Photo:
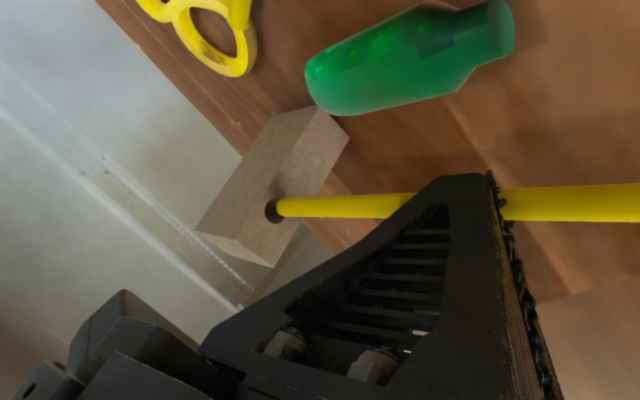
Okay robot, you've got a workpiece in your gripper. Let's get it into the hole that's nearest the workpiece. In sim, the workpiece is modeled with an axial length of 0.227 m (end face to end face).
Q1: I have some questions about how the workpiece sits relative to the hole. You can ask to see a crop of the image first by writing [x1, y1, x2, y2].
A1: [230, 150, 330, 250]
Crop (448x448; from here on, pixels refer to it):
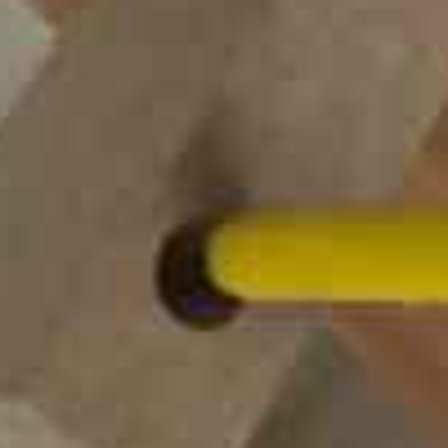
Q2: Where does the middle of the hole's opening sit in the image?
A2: [204, 273]
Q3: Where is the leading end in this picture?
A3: [230, 256]
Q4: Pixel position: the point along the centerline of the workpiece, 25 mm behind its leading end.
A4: [400, 256]
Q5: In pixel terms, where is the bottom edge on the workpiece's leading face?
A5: [227, 293]
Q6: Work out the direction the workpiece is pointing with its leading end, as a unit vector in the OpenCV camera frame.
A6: [-0.66, 0.01, 0.75]
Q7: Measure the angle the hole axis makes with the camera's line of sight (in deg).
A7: 33°
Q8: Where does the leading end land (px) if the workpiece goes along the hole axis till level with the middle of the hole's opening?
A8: [222, 256]
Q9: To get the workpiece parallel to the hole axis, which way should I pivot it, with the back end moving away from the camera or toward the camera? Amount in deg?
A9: Toward, 3°
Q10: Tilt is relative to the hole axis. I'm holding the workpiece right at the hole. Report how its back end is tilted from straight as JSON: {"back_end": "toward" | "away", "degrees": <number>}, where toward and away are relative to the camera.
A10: {"back_end": "away", "degrees": 3}
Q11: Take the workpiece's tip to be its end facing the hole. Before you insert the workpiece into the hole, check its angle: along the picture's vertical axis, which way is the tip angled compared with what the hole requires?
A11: Down
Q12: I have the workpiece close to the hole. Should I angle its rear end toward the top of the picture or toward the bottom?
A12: Bottom
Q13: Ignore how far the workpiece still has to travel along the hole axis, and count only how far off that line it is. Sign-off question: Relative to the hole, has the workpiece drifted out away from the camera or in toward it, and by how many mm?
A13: Out away from the camera, 2 mm
